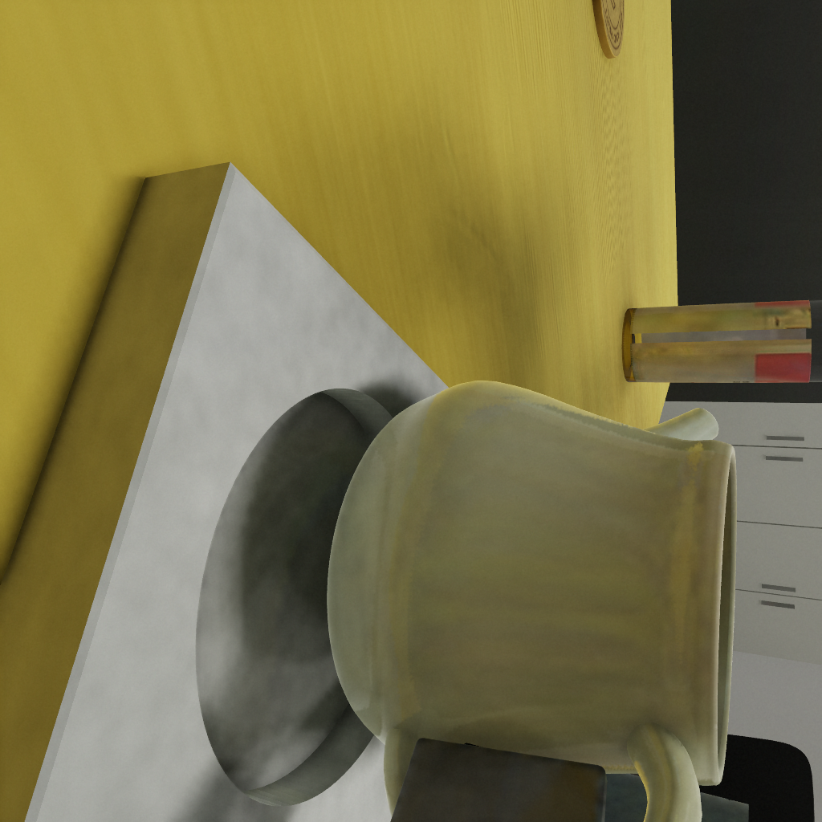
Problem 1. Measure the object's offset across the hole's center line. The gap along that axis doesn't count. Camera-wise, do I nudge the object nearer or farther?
nearer

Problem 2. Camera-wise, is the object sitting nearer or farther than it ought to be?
farther

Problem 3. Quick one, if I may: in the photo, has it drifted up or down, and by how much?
Up, 7.6 mm

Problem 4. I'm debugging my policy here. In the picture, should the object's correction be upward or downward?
Downward
